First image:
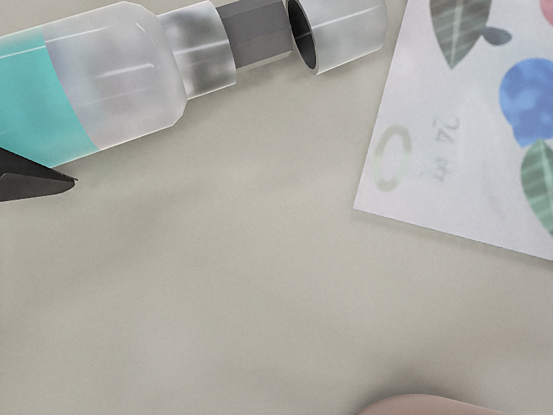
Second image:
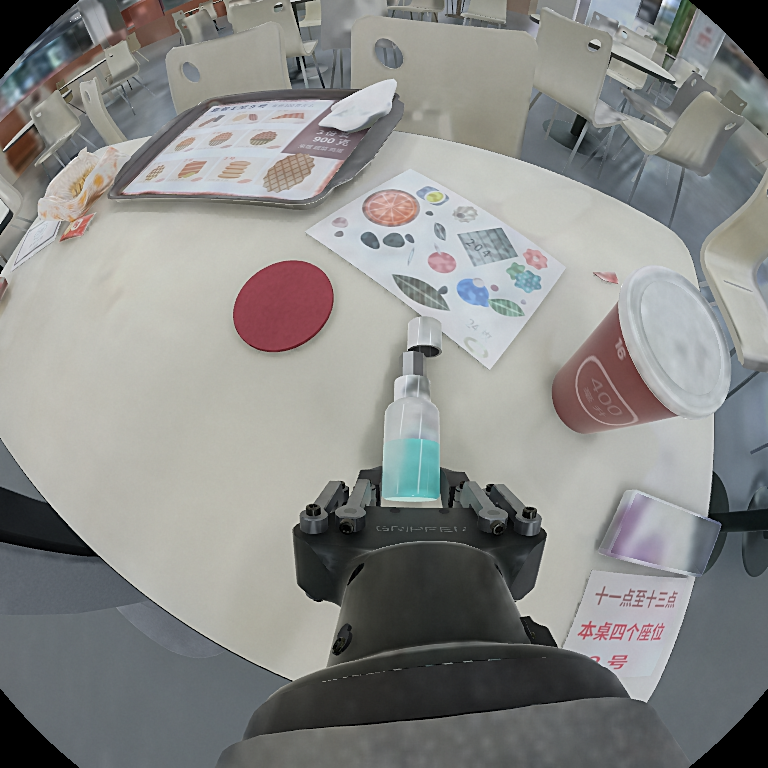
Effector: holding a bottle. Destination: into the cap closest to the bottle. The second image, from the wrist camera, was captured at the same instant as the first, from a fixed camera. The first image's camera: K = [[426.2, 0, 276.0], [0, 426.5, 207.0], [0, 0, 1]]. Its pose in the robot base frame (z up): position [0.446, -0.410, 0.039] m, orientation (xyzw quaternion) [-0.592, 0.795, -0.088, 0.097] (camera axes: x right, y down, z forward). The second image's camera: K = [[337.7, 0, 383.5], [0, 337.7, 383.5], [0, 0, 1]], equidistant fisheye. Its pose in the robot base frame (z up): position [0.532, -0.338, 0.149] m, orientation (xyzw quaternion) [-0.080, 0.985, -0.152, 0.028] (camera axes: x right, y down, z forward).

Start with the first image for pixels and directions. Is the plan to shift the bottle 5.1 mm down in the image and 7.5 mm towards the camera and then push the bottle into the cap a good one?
Not yet. Swing the bottle's tail end 3 deg down in the image and 6 deg away from the camera, pivoting on its leading end. Then make that move, and slide it straight in.
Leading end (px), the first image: (280, 24)
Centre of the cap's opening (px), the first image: (301, 35)
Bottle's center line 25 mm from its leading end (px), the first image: (205, 48)
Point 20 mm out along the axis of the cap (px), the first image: (240, 59)
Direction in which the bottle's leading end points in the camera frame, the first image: [0.91, -0.37, 0.17]
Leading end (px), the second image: (412, 357)
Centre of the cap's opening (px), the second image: (424, 351)
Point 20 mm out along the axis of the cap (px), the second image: (424, 378)
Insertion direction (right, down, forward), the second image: [0.05, -0.95, 0.30]
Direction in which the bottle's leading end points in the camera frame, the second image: [0.04, -0.91, 0.41]
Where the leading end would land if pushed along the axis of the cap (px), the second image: (412, 353)
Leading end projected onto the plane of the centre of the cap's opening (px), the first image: (290, 20)
